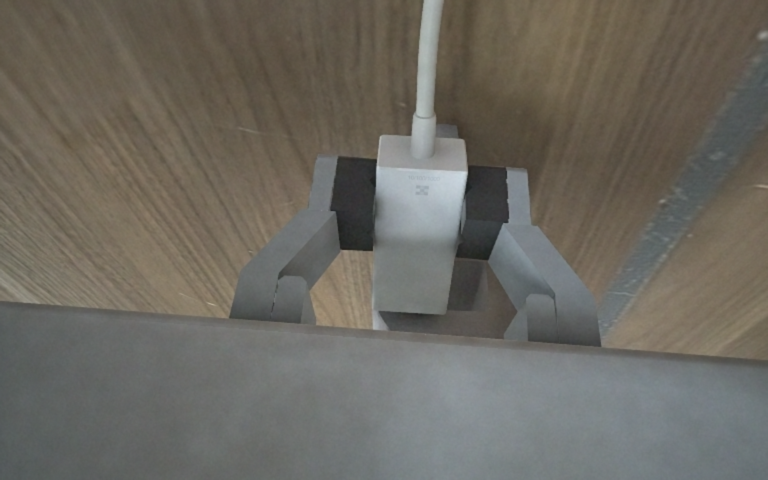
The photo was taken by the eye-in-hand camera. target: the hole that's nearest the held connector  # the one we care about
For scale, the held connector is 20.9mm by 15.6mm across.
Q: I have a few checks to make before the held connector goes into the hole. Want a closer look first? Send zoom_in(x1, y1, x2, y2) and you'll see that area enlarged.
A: zoom_in(270, 60, 690, 480)
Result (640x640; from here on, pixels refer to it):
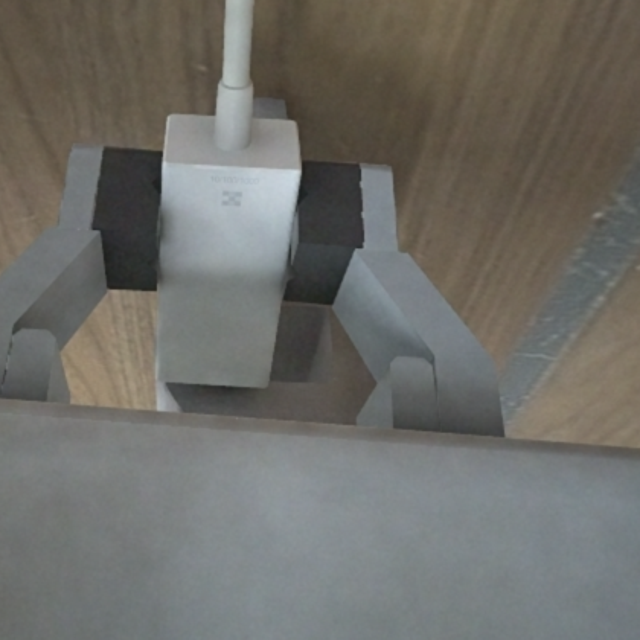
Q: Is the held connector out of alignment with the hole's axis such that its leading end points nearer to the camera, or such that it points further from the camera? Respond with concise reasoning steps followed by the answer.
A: Leading end at [212, 355]
50 mm back along its center line: [229, 134]
If it were straight, that would be at [226, 185]
The difference has a component of 57.1 px further from the camera
At about 5.19 px/mm, that's 57.1 / 5.19 = 11.0 mm
Its rear end leans asin(11.0 / 50) = 13° that way, so its leading end points nearer to the camera
=> nearer
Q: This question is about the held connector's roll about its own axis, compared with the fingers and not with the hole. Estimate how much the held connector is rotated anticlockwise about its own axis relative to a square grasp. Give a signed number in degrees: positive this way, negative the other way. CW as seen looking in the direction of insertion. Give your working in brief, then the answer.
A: Across its leading end, its midline runs from [158, 352] to [267, 358]
Square in the fingers, that would run from [158, 351] to [267, 358]
So it's rolled about 1° anticlockwise
=> +1
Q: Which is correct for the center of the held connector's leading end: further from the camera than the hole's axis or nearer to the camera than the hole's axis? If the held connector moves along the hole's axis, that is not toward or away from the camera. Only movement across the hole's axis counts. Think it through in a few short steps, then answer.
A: Leading end at [212, 355], hole at [274, 342]
Gap along the axis ≈ 2.8 mm
Pushed straight in, it lands at [211, 361]
Its miss has a component of 29.0 px nearer to the camera
Scale that way ≈ 4.48 px/mm
Offset = 29.0 / 4.48 = 6.5 mm
=> nearer
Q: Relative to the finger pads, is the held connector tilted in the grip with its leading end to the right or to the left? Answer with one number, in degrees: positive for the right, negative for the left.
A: +1
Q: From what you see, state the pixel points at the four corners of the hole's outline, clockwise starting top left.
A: [217, 303], [328, 307], [334, 383], [217, 379]
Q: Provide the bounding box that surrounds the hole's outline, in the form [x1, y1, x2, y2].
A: [217, 303, 334, 383]
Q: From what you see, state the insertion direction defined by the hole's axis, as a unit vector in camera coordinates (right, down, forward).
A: [0.00, 0.56, 0.83]
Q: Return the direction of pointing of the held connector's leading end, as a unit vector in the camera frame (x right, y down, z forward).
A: [-0.02, 0.73, 0.69]
